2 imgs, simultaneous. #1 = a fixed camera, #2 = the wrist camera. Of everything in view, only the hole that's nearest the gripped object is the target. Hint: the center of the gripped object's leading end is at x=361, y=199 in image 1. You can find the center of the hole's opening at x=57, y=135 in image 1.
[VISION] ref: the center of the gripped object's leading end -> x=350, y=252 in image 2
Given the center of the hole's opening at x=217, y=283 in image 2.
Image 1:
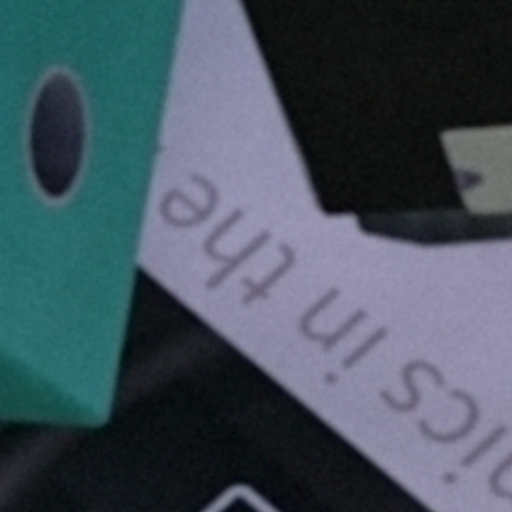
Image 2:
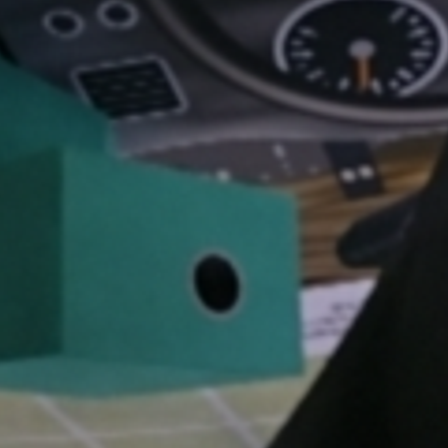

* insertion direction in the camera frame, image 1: [-0.86, -0.06, 0.51]
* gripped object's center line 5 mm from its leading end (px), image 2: x=378, y=239
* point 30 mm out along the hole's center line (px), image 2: x=408, y=240
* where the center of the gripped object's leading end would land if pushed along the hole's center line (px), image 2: x=234, y=277
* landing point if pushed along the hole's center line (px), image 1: x=56, y=185
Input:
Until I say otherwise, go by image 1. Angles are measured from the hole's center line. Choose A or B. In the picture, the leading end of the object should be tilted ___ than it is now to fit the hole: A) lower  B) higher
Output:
B
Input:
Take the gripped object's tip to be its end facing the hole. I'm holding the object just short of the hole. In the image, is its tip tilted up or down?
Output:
Down
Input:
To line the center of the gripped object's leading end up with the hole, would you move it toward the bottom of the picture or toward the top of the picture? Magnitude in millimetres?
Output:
2.9 mm up
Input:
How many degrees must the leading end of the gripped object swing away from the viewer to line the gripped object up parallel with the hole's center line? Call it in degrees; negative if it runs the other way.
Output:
7.5
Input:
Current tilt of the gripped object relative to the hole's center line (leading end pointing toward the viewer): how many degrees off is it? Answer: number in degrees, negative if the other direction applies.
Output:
7.5
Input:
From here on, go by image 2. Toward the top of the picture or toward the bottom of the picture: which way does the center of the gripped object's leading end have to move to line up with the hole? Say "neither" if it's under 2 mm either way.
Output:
neither
